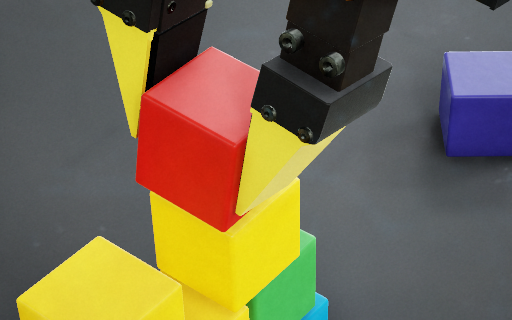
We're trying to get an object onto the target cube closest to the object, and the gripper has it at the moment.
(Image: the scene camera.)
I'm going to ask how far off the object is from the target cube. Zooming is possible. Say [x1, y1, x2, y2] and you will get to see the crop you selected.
[70, 20, 370, 320]
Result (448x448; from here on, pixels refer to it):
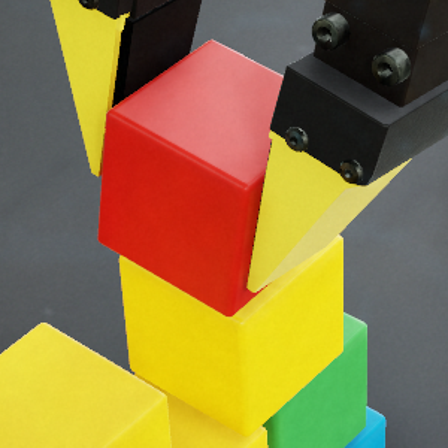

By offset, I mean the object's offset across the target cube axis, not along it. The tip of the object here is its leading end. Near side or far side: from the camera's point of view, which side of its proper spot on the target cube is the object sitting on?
Near side

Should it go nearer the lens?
No

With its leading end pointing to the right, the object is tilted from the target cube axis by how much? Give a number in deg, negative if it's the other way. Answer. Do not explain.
-8

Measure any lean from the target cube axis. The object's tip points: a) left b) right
a

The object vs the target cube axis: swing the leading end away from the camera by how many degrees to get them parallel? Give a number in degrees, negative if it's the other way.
-1

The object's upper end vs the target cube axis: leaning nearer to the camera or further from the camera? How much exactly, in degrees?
1 degree nearer

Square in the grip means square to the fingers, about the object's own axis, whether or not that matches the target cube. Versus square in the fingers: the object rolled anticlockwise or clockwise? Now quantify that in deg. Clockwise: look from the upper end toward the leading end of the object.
2 degrees anticlockwise

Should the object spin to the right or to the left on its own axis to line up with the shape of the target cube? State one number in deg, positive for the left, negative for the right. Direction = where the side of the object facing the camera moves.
4

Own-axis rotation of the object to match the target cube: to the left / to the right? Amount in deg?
4 degrees left

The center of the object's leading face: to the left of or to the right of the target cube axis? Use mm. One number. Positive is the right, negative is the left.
-3.4

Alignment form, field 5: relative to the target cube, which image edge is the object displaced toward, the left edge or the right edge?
Left edge

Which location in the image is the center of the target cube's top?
[231, 245]

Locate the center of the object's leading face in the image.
[212, 239]

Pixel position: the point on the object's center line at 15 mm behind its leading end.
[220, 175]

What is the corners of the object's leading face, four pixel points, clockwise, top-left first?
[94, 242], [196, 164], [327, 236], [229, 322]

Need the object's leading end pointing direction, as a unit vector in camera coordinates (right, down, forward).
[-0.11, 0.76, 0.64]

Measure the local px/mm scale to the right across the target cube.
5.4

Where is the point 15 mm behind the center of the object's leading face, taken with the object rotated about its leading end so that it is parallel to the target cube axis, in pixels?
[208, 175]

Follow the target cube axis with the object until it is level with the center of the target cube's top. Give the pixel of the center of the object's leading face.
[213, 262]

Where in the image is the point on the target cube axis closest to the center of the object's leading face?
[230, 222]
